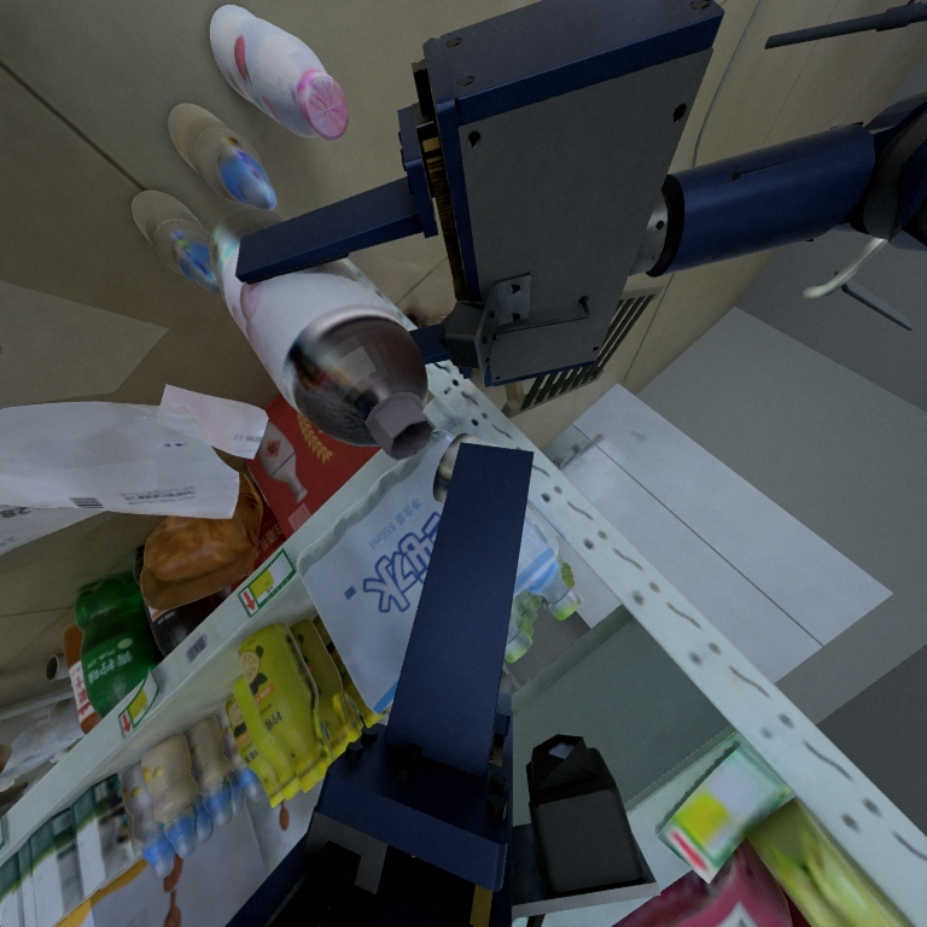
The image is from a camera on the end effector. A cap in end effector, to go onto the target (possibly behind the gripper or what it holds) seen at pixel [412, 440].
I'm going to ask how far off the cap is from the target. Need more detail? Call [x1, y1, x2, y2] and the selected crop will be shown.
[340, 370, 500, 530]
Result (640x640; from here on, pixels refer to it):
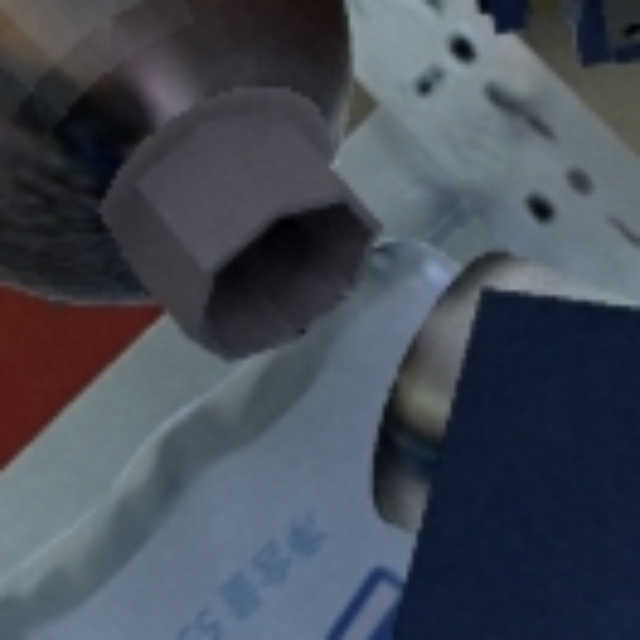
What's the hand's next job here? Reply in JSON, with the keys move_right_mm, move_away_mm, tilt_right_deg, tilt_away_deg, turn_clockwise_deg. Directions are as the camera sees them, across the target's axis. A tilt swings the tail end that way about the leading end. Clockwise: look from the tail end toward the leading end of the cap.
{"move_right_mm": -6.2, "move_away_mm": 1.2, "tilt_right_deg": -24, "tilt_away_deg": 1, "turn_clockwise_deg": 0}
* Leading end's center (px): (453, 389)
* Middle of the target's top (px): (288, 280)
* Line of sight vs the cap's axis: 69.5°
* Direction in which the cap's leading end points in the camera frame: [-0.87, -0.37, 0.33]
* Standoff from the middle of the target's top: 2.41 cm
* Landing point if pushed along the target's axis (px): (327, 241)
